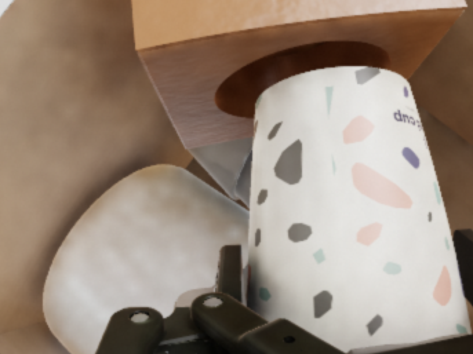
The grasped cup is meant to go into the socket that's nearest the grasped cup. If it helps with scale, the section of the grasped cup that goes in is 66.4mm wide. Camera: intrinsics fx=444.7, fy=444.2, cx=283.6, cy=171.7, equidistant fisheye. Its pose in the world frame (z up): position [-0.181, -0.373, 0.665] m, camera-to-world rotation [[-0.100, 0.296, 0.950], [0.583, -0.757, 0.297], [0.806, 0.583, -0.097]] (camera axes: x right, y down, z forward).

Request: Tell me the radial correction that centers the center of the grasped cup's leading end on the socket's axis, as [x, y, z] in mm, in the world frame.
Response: [2.3, -6.9, -6.3]

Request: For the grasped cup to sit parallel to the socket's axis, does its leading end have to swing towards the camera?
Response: Yes

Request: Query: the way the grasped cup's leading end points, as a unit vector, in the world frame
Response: [-0.06, 0.76, -0.65]

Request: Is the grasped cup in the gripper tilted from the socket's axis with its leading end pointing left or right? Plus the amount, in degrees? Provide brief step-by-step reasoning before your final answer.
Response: Leading end at [333, 100]
50 mm back along its center line: [347, 231]
If it were straight, that would be at [364, 228]
The difference has a component of 17.3 px left
At about 2.77 px/mm, that's 17.3 / 2.77 = 6.2 mm
Its back end leans asin(6.2 / 50) = 7° that way, so its leading end points right
So: 7 degrees right

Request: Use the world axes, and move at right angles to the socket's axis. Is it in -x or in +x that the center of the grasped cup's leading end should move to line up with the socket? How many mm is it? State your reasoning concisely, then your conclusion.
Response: Move right ≈ -9.6 mm, along [-0.28, 0.70, 0.66]
Move away from the camera ≈ -0.4 mm, along [0.96, 0.26, 0.12]
x: -9.6 × -0.28 + -0.4 × 0.96 = 2.3 mm
So: 2.3 mm +x
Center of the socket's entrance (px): [303, 85]
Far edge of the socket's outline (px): [312, 111]
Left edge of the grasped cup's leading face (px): [256, 110]
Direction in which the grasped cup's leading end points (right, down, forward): [-0.08, -0.97, 0.23]
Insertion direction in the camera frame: [-0.21, -0.96, 0.19]
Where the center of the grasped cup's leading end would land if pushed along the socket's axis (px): [327, 79]
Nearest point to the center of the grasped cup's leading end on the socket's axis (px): [308, 106]
